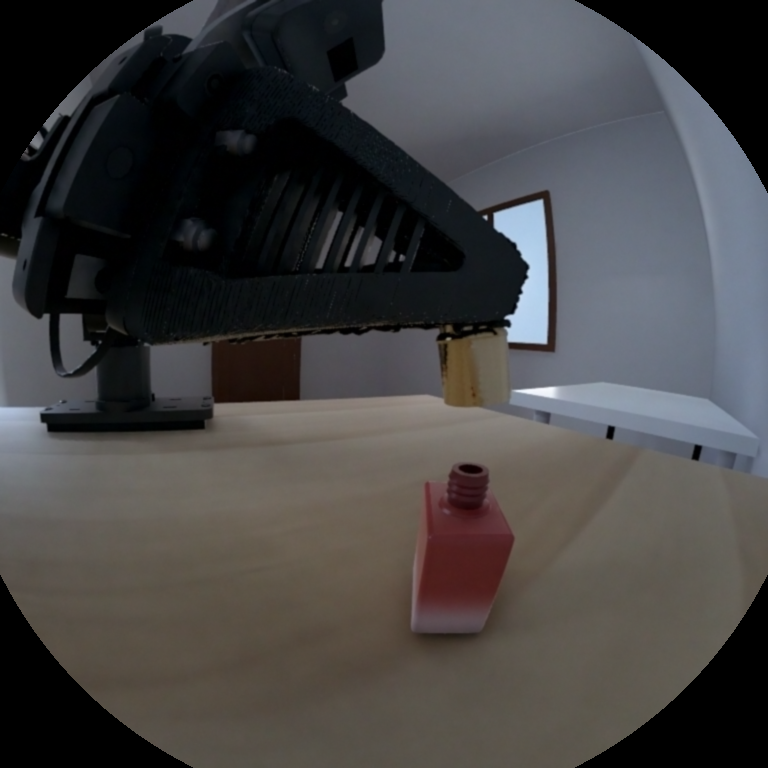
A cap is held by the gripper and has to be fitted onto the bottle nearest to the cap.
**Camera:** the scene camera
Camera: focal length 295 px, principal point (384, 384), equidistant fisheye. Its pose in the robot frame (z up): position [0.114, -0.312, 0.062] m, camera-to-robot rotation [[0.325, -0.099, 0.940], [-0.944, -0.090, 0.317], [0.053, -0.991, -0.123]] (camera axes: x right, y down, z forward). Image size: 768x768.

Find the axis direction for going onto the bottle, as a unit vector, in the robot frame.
[0.00, 0.00, -1.00]
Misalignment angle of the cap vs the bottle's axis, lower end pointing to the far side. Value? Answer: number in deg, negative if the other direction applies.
+4
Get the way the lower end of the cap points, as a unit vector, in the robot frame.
[0.07, -0.17, -0.98]
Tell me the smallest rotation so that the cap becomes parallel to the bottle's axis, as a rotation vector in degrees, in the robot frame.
[10, 4, 0]
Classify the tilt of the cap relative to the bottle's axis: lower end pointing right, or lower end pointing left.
right
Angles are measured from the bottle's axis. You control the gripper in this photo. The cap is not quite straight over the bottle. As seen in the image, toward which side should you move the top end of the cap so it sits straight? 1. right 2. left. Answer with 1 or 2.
1
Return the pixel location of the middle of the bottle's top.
(470, 468)
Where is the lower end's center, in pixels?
(477, 398)
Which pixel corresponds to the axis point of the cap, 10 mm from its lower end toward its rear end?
(474, 358)
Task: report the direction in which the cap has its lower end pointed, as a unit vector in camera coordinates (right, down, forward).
[0.14, 0.98, 0.14]
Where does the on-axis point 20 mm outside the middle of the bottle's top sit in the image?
(479, 393)
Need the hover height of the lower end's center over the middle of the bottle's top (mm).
18.7
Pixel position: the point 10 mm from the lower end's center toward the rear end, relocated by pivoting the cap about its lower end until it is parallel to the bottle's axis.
(481, 358)
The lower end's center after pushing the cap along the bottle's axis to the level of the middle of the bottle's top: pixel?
(469, 468)
